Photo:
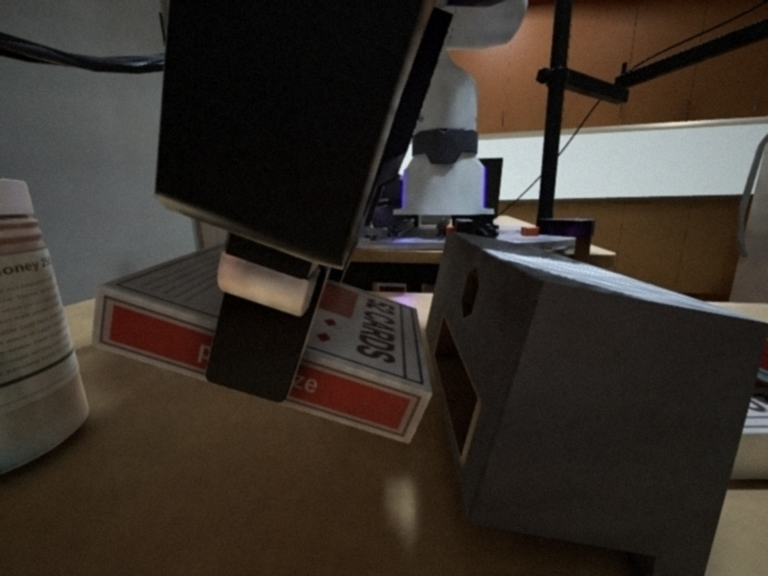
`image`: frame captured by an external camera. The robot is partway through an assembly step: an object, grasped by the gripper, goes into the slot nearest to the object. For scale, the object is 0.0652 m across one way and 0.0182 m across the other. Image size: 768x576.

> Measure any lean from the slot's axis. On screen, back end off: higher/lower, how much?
Higher, 7.6°
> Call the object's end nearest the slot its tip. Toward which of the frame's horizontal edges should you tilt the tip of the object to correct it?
Toward the top edge
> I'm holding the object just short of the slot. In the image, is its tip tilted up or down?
Down
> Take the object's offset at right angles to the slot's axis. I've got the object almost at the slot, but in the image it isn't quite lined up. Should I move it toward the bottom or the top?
bottom
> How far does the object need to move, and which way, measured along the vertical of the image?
0.9 mm toward the bottom
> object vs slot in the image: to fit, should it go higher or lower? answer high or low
low
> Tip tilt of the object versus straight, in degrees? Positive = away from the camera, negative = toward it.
+5.3°
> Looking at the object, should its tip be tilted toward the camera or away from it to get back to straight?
toward
